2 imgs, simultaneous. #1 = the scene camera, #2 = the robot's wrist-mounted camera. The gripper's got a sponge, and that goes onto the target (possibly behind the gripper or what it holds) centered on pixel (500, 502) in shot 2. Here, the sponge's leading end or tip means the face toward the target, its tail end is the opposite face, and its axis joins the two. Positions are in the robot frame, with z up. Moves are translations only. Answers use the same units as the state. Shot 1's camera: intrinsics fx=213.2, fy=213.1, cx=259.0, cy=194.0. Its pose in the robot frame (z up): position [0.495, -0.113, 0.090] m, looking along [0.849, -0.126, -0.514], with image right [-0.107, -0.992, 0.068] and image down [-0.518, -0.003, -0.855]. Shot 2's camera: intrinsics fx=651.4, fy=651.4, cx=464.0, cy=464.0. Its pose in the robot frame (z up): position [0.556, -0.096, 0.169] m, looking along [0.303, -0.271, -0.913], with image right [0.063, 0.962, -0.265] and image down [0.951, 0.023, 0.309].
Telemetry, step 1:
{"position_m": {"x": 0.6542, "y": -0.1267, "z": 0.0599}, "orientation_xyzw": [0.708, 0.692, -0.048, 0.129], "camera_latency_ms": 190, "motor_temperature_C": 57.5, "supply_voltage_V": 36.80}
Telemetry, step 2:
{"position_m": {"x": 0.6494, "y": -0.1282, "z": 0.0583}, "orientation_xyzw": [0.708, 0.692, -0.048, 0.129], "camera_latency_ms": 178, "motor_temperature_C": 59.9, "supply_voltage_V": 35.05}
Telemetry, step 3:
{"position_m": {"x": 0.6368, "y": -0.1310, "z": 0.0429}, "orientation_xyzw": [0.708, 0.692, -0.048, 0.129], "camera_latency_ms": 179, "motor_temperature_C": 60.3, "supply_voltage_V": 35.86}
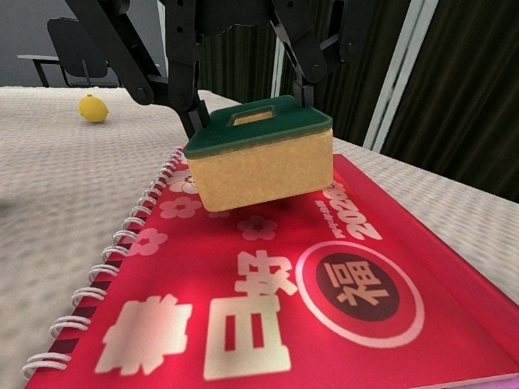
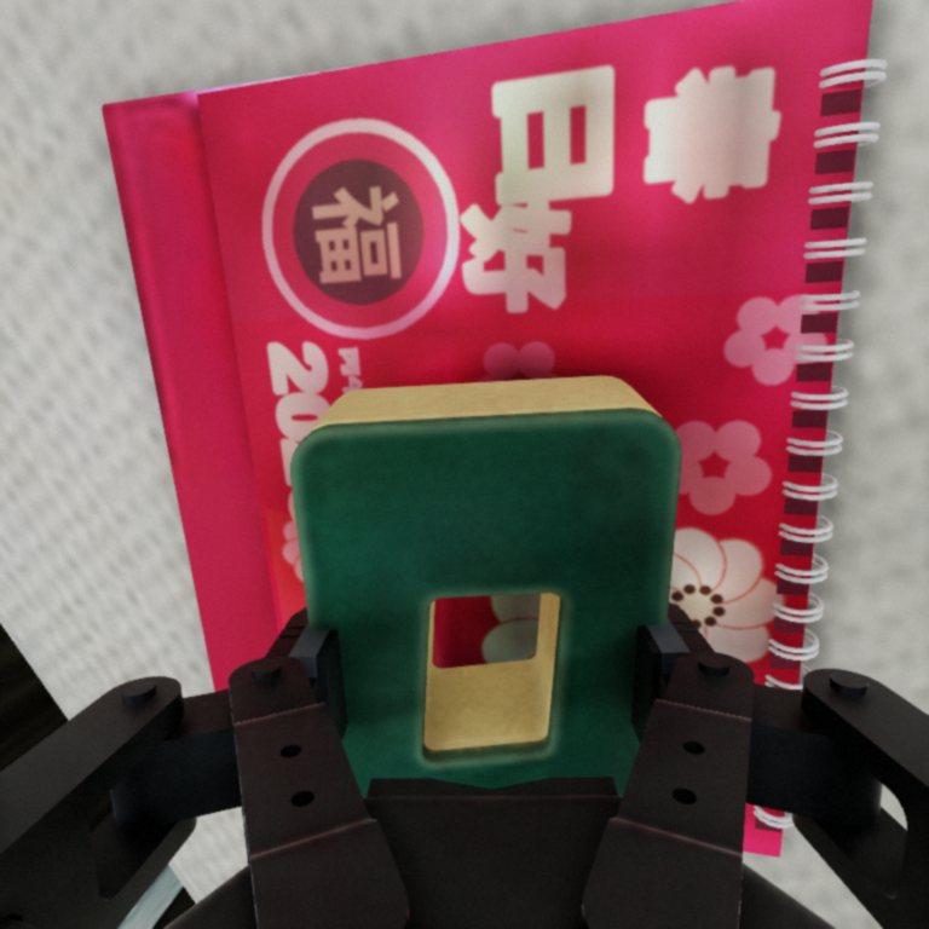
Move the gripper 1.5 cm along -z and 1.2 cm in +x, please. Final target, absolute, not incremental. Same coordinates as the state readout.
{"x": 0.6488, "y": -0.1310, "z": 0.0279}

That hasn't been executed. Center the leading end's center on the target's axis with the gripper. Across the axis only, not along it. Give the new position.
{"x": 0.6169, "y": -0.1305, "z": 0.0429}

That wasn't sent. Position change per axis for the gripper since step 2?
{"x": -0.0126, "y": -0.0028, "z": -0.0154}
